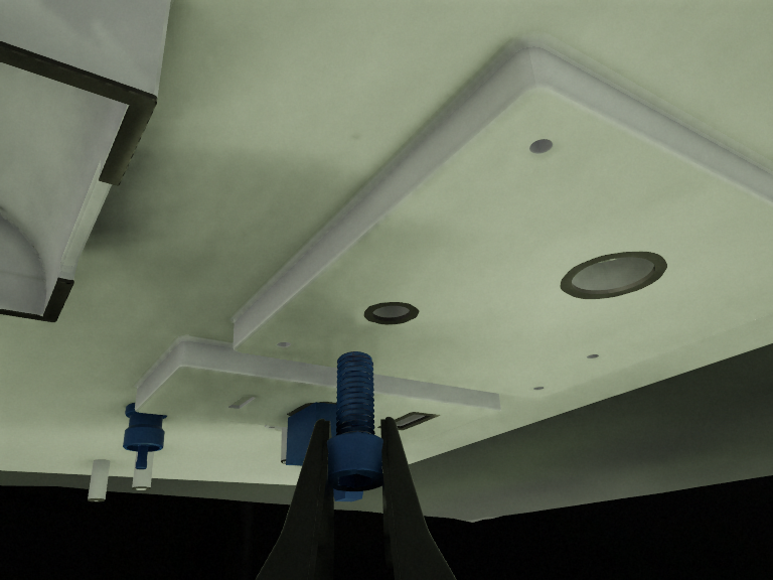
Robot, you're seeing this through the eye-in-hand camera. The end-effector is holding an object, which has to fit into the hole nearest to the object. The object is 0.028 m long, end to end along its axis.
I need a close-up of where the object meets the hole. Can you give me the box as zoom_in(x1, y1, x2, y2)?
zoom_in(200, 280, 500, 580)
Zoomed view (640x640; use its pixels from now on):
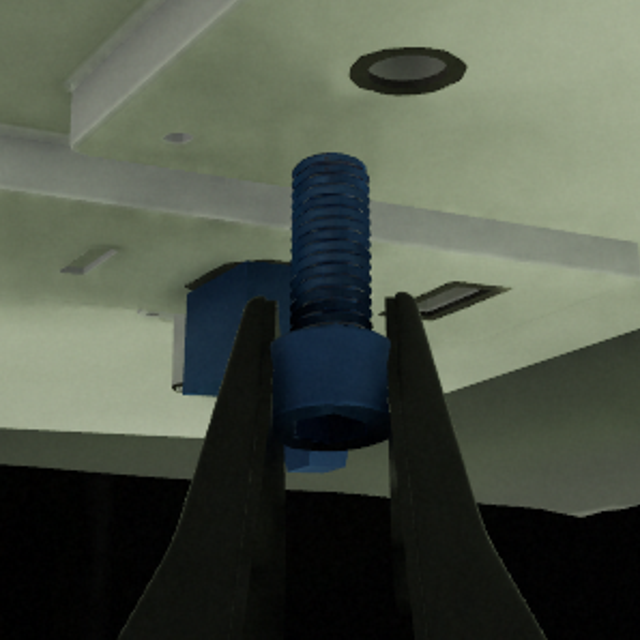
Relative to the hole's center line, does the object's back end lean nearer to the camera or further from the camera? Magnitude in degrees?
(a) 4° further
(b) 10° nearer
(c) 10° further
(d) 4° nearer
b
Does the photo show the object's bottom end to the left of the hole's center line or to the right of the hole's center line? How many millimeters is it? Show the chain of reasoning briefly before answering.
Leading end at (330, 172), hole at (407, 72)
Gap along the axis ≈ 9.8 mm
Pushed straight in, it lands at (328, 88)
Its miss has a component of 80.3 px to the left
Scale that way ≈ 9.13 px/mm
Offset = 80.3 / 9.13 = 8.8 mm
So: left, 8.8 mm
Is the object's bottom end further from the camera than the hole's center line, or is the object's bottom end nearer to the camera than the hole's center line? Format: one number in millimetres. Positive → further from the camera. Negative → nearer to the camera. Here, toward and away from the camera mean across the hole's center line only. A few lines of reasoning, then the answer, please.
Leading end at (330, 172), hole at (407, 72)
Gap along the axis ≈ 9.8 mm
Pushed straight in, it lands at (328, 88)
Its miss has a component of 12.7 px further from the camera
Scale that way ≈ 3.65 px/mm
Offset = 12.7 / 3.65 = 3.5 mm
So: 3.5
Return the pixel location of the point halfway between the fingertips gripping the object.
(338, 332)
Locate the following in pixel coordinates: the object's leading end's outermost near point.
(329, 152)
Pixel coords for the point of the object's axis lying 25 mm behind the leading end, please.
(331, 397)
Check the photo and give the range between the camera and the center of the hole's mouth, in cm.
14.8 cm
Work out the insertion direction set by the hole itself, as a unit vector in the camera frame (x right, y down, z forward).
[-0.05, -0.90, 0.44]
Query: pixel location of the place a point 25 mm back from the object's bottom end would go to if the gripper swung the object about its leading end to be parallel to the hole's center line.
(338, 410)
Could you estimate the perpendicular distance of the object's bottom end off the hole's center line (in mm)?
9.5 mm
